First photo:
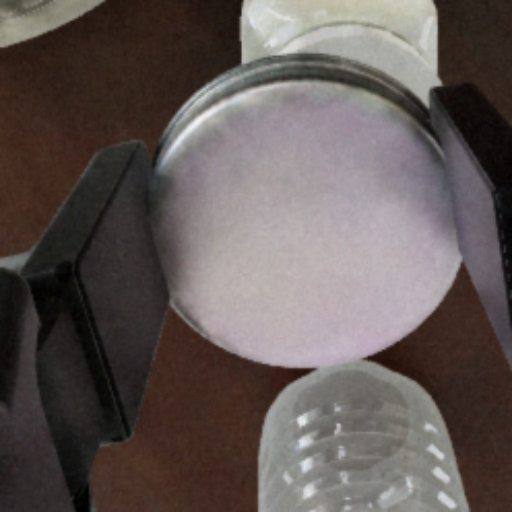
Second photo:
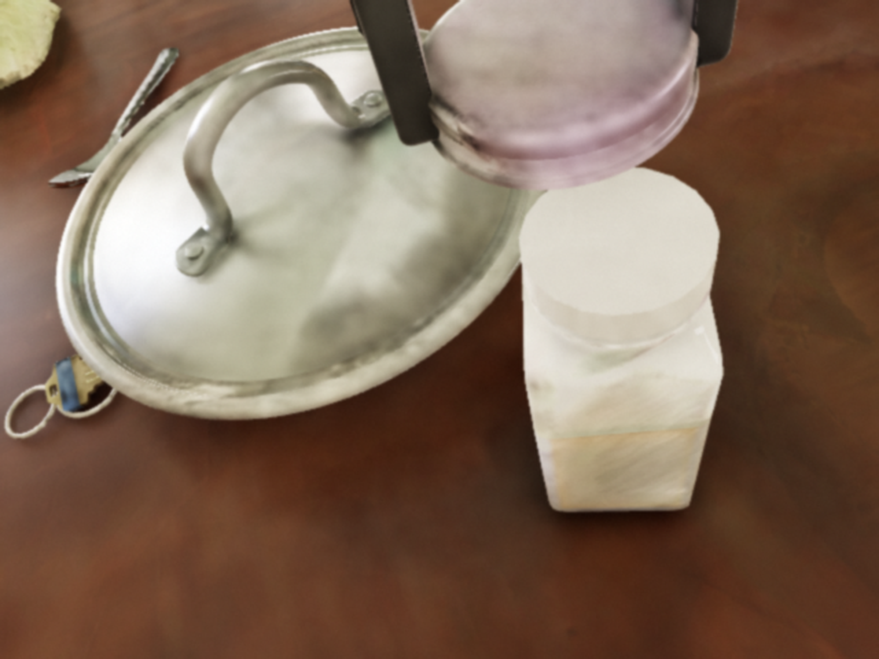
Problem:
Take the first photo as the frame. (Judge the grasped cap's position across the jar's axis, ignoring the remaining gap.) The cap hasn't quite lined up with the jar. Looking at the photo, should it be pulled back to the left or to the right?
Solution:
It should be pulled back to the right.
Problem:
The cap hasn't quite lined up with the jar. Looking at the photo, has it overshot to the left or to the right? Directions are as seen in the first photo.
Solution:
It has overshot to the left.
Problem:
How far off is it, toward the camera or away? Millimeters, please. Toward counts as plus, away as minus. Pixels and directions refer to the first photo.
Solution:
+5 mm
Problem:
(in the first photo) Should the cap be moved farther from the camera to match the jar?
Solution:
Yes
